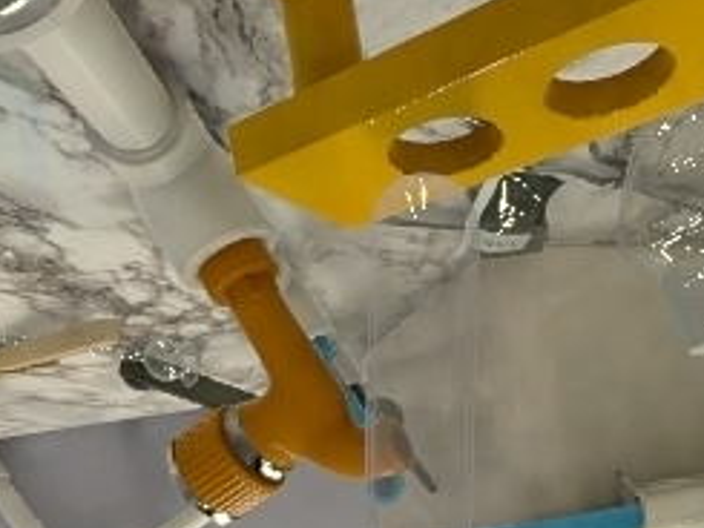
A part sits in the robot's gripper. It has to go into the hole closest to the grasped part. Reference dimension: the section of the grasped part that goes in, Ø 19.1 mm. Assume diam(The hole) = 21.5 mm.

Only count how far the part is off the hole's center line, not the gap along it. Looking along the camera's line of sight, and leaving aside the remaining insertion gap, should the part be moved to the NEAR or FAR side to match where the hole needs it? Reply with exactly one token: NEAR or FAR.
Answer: FAR
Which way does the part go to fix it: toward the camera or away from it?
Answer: Away from the camera, 7 mm.
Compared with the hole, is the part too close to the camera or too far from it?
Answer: Too close
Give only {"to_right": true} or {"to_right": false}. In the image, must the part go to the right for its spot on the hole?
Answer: {"to_right": true}
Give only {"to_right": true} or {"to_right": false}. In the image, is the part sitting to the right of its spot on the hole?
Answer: {"to_right": false}
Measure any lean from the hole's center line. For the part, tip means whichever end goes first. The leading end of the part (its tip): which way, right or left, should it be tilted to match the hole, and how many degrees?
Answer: Left, 11°
